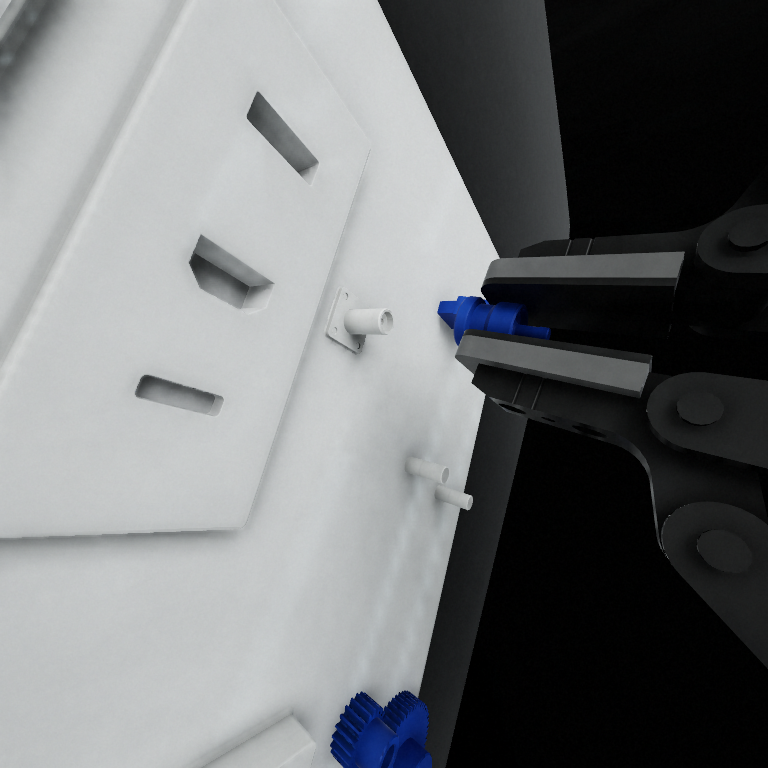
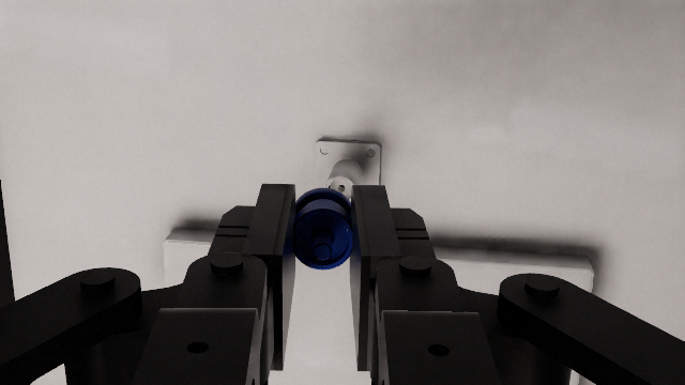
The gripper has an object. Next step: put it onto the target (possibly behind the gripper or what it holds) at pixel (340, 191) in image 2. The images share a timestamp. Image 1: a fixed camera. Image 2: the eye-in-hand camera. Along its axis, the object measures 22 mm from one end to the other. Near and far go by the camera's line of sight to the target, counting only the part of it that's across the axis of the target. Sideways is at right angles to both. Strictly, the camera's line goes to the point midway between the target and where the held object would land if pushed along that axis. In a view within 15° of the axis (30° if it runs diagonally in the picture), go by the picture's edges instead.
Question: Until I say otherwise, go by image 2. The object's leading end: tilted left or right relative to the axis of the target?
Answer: left
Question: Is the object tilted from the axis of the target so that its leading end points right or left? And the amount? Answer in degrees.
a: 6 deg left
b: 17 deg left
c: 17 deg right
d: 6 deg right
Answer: a
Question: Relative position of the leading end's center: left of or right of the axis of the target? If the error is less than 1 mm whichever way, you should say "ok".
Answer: left
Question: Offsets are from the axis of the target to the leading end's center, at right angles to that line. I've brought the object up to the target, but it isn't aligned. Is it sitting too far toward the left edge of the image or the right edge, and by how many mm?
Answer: The left edge, 1.3 mm
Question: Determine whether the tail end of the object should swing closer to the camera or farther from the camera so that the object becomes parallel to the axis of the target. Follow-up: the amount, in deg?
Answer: farther, 5 deg
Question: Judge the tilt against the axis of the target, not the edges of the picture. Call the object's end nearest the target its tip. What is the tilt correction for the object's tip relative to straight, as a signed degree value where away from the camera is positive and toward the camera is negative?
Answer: -5°
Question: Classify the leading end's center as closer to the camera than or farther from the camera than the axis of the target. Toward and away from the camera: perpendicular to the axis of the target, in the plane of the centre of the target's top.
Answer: closer
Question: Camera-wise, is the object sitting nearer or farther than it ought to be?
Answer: nearer
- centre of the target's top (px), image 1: (387,321)
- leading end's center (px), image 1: (465,322)
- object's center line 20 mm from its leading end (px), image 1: (541,334)
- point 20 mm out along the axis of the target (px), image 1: (444,321)
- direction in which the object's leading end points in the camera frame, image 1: [-0.78, -0.25, 0.58]
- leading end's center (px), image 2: (323,218)
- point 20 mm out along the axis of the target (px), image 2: (329,218)
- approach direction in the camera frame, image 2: [0.12, -0.31, 0.94]
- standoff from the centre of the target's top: 25.3 mm
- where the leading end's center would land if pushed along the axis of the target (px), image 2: (337,183)
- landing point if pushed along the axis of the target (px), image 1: (391,322)
